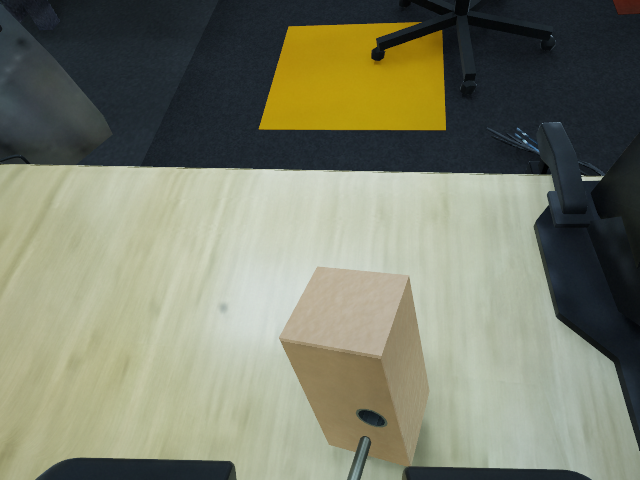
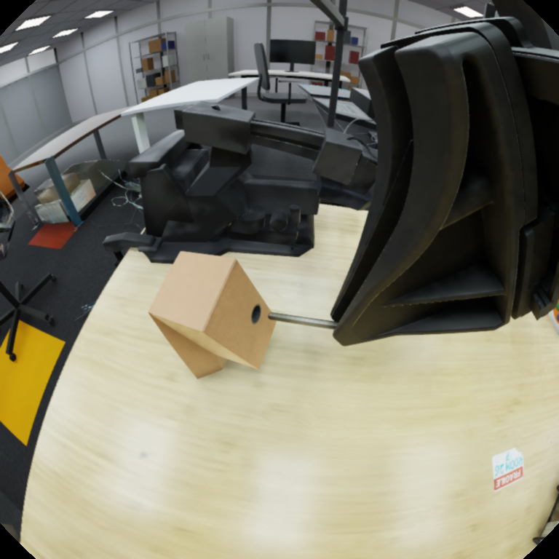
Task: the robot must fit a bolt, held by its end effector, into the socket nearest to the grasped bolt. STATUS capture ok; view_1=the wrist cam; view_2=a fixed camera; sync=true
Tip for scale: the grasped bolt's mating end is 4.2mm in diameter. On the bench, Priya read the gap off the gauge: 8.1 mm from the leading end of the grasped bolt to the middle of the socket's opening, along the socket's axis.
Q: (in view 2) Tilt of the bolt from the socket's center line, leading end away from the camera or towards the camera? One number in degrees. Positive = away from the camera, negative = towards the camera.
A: 3

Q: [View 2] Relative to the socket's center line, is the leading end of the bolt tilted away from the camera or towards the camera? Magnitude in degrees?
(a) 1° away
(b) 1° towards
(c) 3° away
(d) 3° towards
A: c

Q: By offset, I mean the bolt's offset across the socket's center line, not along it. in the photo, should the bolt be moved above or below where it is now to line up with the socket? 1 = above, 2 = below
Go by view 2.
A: 2

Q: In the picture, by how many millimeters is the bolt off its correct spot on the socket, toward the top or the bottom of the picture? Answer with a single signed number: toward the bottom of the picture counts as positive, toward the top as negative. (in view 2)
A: -0.8 mm

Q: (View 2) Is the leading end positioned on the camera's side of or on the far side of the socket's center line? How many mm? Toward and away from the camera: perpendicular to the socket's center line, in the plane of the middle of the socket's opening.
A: Camera's side, 0.2 mm
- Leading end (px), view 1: (366, 438)
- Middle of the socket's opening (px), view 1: (371, 418)
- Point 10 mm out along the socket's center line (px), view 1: (363, 443)
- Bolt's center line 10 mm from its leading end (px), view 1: (358, 464)
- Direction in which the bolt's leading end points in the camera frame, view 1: [0.35, -0.60, 0.72]
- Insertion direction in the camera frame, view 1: [0.37, -0.65, 0.67]
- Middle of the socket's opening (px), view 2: (256, 314)
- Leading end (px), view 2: (269, 315)
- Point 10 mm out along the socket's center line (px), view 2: (272, 317)
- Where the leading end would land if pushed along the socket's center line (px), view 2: (256, 312)
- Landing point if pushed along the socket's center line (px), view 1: (372, 417)
